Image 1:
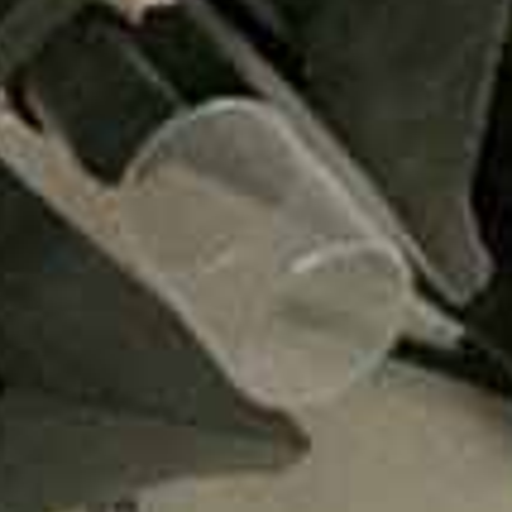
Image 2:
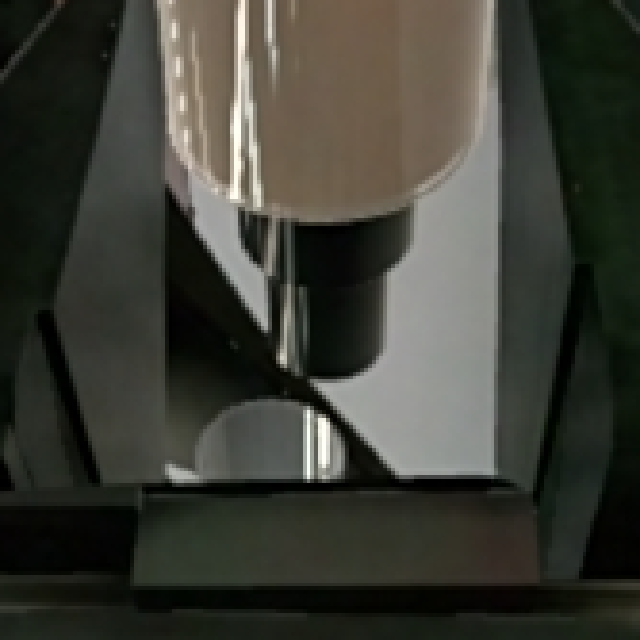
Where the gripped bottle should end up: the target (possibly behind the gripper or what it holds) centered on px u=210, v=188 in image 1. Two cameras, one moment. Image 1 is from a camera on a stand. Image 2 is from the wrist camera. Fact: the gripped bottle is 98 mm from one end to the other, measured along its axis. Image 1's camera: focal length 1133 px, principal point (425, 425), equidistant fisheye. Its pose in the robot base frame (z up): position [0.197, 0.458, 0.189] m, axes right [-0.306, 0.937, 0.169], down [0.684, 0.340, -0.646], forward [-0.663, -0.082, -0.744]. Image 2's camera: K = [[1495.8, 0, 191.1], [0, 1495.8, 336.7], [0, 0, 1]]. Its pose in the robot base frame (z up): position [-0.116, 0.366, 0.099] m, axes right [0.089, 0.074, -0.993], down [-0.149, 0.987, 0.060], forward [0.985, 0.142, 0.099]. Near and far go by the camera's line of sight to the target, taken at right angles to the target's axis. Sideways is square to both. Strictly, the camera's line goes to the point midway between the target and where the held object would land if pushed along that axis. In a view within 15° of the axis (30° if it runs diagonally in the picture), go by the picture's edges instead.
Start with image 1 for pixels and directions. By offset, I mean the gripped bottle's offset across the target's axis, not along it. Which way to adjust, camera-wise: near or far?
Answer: Near.

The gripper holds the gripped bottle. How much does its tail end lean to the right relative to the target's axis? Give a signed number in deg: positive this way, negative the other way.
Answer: -1
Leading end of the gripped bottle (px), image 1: (132, 140)
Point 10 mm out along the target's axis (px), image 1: (174, 144)
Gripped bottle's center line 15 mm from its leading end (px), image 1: (90, 88)
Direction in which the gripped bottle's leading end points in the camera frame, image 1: [0.57, 0.66, -0.49]
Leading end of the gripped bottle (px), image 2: (327, 343)
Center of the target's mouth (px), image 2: (269, 456)
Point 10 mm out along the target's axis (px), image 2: (267, 413)
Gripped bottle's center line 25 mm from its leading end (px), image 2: (326, 205)
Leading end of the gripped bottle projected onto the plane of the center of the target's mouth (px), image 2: (327, 459)
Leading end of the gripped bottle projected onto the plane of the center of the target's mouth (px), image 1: (216, 247)

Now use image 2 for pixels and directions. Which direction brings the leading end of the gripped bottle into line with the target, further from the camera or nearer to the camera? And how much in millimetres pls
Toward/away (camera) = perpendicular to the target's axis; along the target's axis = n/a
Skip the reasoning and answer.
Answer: Further, 1 mm
